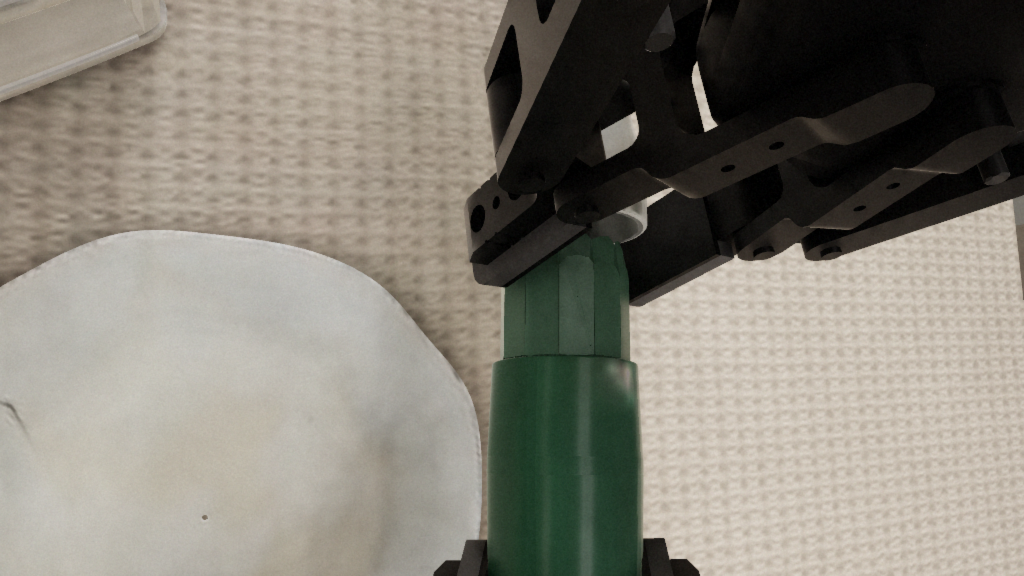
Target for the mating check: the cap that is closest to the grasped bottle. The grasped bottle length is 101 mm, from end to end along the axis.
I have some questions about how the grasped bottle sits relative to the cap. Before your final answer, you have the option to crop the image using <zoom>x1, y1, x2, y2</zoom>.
<zoom>350, 66, 860, 576</zoom>
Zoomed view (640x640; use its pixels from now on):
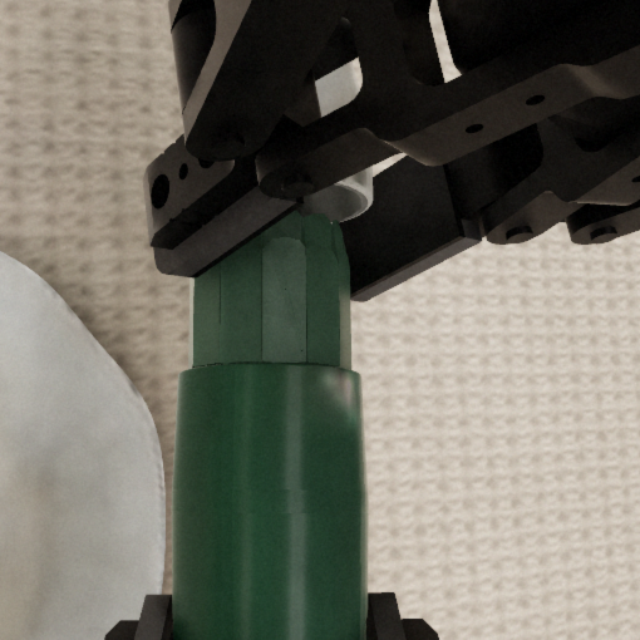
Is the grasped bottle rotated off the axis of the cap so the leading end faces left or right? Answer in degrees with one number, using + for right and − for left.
0
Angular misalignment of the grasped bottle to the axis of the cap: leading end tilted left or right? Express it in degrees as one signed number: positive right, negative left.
0
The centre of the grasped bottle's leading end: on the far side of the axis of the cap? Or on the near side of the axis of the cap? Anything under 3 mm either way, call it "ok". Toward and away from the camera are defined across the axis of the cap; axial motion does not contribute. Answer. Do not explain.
Far side
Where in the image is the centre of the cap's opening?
(278, 204)
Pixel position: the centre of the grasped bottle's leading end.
(269, 226)
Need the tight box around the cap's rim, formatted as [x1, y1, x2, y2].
[195, 178, 362, 227]
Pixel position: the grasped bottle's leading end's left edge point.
(197, 226)
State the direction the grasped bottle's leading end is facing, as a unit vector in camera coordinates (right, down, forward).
[0.01, -0.98, 0.22]
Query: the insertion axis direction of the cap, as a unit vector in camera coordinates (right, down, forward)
[0.01, -0.98, 0.22]
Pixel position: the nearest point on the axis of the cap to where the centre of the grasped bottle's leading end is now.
(278, 221)
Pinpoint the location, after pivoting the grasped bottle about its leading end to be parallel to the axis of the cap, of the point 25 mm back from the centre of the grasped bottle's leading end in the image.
(269, 344)
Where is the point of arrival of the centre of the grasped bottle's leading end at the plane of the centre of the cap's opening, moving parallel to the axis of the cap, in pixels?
(269, 210)
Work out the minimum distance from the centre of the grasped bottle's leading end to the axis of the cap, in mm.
4.4
